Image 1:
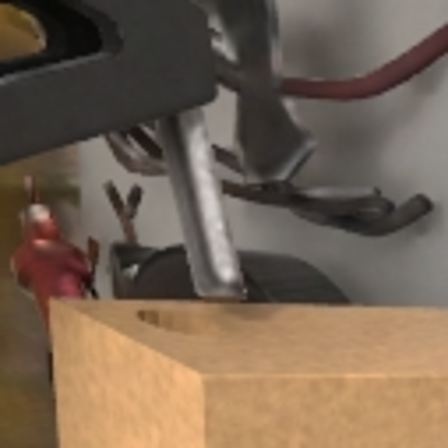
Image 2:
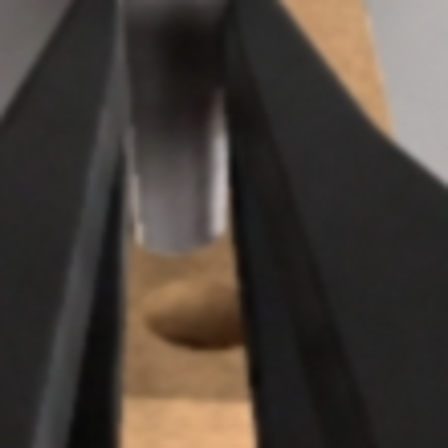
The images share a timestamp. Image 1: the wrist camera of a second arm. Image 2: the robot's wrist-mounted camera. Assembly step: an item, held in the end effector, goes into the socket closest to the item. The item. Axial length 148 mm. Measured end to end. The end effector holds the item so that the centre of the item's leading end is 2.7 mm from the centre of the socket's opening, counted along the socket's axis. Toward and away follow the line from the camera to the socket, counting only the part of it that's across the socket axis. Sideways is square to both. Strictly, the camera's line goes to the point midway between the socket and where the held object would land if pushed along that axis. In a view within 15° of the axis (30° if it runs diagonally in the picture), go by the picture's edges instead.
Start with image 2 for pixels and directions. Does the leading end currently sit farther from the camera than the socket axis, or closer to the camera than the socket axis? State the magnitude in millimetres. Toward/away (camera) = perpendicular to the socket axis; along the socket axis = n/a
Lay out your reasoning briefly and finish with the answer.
Image 2: leading end at x=177, y=240, socket at x=202, y=315
Image 1: leading end at x=223, y=302, socket at x=177, y=322
Let g be the gap along the axis, d the offset away from image 2's camera, and s the offset to the right in image 2
s ≈ -5.9 mm
In image 2 it looks 7.5 mm out along the axis: 0.54 g + 0.84 d + 0.03 s = 7.5
In image 1 it looks 4.3 mm out along the axis: 0.97 g + 0.04 d - 0.24 s = 4.3
Solving: g = 2.7 mm, d = 7.4 mm
So: Farther, 7.4 mm
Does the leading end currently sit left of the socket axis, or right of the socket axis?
Left
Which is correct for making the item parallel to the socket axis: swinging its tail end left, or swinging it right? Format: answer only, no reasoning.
Right
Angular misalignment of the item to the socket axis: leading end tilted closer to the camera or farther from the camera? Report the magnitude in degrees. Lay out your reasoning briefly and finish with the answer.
Leading end at x=177, y=240
30 mm back along its center line: x=172, y=99
If it were straight, that would be at x=230, y=81
The difference has a component of 30.9 px closer to the camera
At about 7.12 px/mm, that's 30.9 / 7.12 = 4.3 mm
Its tail end leans asin(4.3 / 30) = 8° that way, so its leading end points farther from the camera
So: Farther, 8 degrees
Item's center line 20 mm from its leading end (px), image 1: x=194, y=178
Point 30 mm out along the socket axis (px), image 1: x=169, y=135
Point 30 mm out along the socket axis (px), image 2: x=262, y=166
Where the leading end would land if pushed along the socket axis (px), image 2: x=173, y=252
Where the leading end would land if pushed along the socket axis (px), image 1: x=223, y=317
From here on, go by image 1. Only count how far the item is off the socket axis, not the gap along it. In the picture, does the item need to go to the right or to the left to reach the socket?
It needs to go to the left.
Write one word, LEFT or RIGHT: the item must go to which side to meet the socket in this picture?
LEFT
